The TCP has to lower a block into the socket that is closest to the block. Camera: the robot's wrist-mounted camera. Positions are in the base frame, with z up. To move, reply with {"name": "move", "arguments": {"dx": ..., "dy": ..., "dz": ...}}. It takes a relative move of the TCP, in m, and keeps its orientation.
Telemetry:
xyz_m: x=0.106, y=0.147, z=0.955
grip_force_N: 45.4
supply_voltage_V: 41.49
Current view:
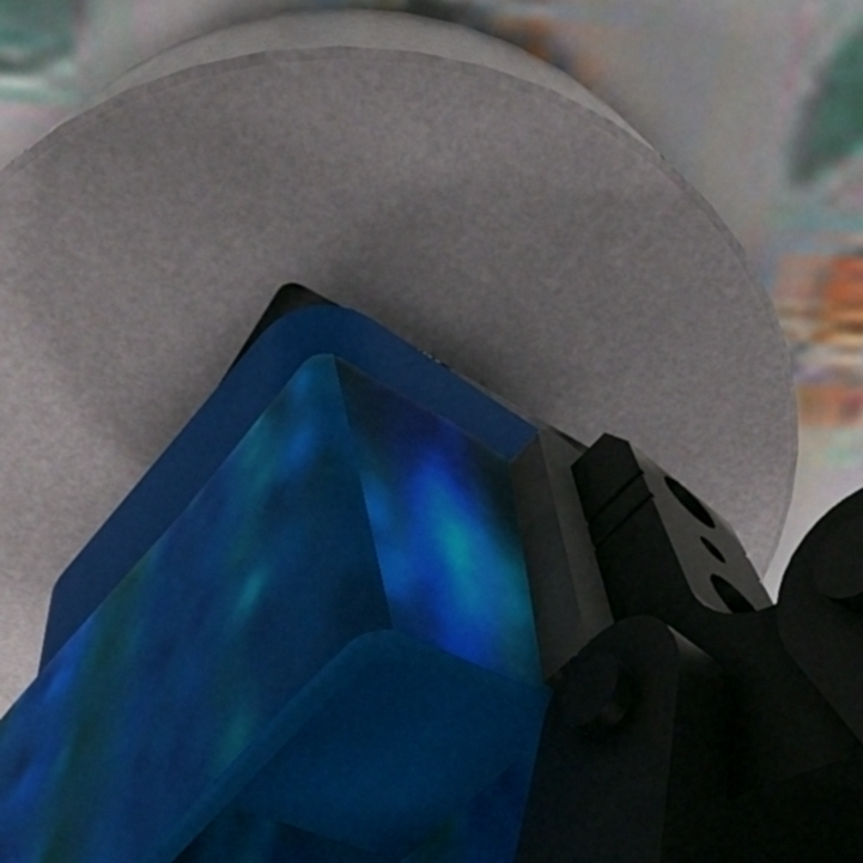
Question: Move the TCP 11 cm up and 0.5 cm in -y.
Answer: {"name": "move", "arguments": {"dx": 0.000, "dy": -0.005, "dz": 0.110}}
